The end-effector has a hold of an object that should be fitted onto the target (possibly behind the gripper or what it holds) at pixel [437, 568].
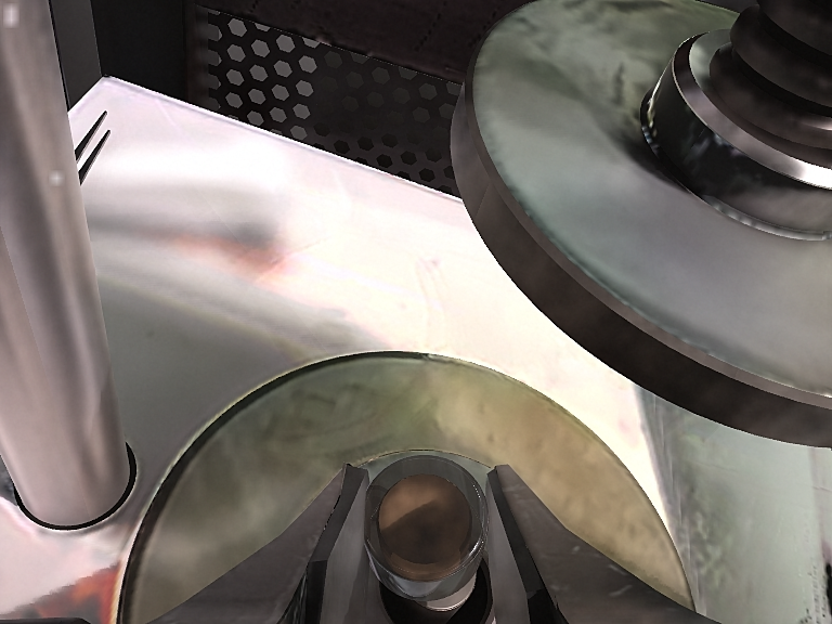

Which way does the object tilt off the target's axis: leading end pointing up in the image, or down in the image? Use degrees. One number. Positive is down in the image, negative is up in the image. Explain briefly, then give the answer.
Leading end at [424, 539]
10 mm back along its center line: [424, 524]
If it were straight, that would be at [436, 521]
The difference has a component of 4.1 px down in the image
At about 4.91 px/mm, that's 4.1 / 4.91 = 0.8 mm
Its top leans asin(0.8 / 10) = 5° that way, so its leading end points up in the image
Answer: -5
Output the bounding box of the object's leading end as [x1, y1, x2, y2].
[365, 482, 484, 601]
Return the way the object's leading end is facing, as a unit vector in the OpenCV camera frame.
[0.02, 0.55, 0.84]
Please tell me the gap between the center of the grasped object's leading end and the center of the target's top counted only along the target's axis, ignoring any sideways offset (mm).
16.5
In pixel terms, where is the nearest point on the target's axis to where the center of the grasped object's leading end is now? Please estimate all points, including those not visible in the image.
[456, 542]
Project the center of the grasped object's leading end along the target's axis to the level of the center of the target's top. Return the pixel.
[408, 566]
